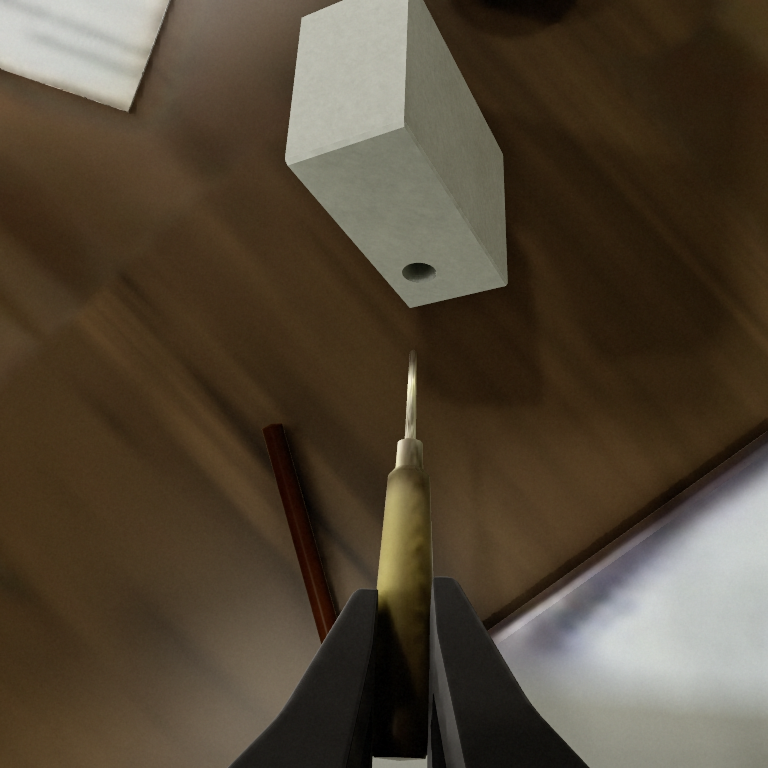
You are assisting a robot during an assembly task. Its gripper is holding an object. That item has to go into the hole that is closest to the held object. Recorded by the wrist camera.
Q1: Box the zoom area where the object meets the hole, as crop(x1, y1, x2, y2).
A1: crop(220, 220, 600, 600)
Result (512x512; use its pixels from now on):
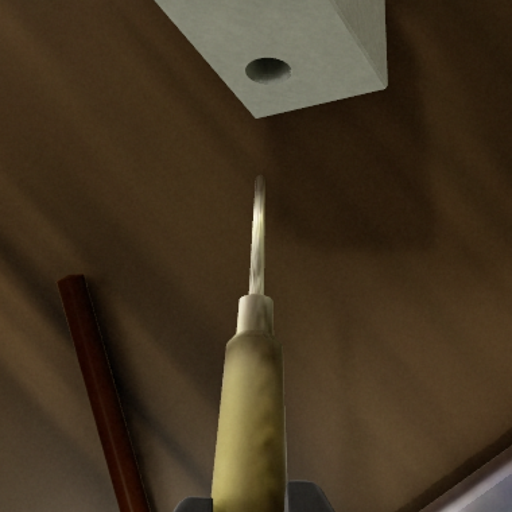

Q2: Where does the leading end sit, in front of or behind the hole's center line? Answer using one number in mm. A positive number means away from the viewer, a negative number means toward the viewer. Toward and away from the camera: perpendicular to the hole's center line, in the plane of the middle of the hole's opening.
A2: 9.1

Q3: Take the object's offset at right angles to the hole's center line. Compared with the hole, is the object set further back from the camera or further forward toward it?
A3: Further back

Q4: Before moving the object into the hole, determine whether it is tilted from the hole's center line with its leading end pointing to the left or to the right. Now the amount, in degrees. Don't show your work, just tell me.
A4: 0.3 degrees right

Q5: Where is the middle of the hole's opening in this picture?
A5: (268, 71)

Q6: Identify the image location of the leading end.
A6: (260, 174)

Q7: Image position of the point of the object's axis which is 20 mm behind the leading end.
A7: (255, 328)

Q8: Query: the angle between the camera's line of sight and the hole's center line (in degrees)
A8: 55.5

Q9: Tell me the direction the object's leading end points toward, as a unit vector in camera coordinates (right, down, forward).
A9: [0.04, -0.90, 0.43]

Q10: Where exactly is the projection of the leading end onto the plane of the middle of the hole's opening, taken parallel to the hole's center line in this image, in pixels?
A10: (261, 112)

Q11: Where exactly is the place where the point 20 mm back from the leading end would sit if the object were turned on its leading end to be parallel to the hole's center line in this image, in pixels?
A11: (256, 327)
